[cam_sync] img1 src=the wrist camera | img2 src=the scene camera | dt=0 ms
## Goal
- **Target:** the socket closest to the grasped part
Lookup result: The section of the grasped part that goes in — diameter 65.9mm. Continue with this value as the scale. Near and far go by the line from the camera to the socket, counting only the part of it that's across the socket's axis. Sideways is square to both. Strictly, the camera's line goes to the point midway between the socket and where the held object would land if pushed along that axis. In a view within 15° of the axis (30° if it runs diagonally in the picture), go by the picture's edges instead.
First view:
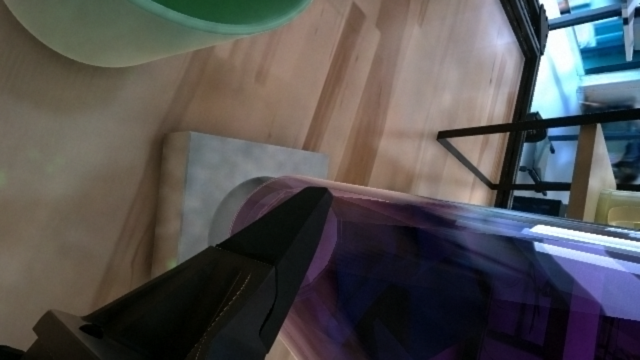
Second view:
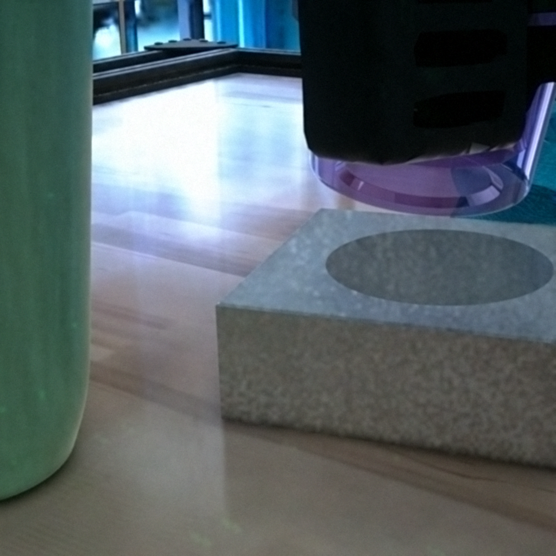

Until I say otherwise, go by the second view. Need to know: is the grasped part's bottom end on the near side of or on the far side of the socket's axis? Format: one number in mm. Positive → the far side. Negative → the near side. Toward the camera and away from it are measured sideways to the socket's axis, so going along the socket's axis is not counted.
-5.3
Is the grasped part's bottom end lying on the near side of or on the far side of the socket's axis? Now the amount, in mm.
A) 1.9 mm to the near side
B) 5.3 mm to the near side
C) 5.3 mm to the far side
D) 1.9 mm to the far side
B
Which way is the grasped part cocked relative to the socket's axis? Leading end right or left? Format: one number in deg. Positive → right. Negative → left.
-6
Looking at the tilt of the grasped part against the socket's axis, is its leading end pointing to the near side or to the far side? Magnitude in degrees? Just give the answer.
5 degrees to the far side
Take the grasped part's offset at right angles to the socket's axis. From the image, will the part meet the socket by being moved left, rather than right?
No
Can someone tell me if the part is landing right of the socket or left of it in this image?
It's landing left of it.
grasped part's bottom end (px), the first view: (284, 234)
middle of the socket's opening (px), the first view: (263, 233)
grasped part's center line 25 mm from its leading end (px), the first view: (314, 252)
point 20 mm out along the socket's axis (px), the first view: (283, 240)
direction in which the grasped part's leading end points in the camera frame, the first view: [-0.61, -0.19, 0.77]
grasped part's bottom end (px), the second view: (418, 175)
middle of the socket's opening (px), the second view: (437, 263)
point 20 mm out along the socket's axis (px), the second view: (439, 198)
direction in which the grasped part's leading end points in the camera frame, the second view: [-0.07, 0.89, 0.45]
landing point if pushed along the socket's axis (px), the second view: (416, 268)
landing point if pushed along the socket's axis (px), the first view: (254, 225)
